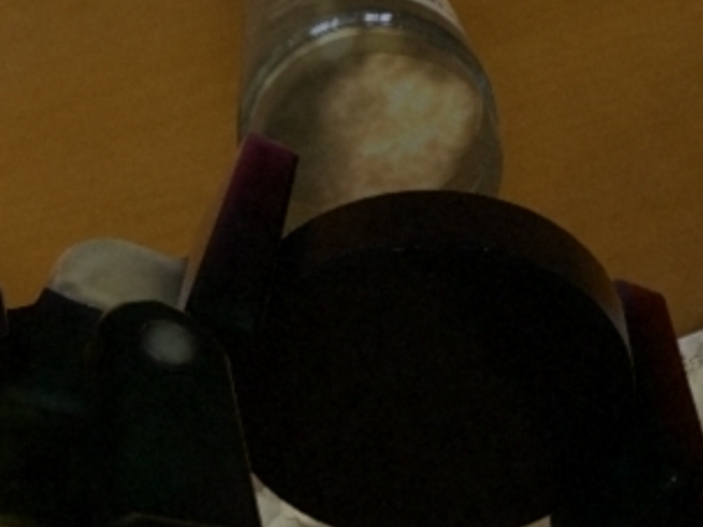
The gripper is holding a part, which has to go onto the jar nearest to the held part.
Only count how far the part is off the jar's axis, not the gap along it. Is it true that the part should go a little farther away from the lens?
No
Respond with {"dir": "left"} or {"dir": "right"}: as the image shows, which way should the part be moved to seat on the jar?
{"dir": "left"}
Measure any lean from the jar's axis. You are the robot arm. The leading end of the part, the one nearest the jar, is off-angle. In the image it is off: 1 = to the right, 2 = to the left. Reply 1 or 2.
1
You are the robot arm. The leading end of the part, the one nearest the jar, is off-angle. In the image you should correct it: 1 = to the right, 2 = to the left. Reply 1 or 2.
2
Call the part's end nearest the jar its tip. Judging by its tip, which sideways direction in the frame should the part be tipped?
Left
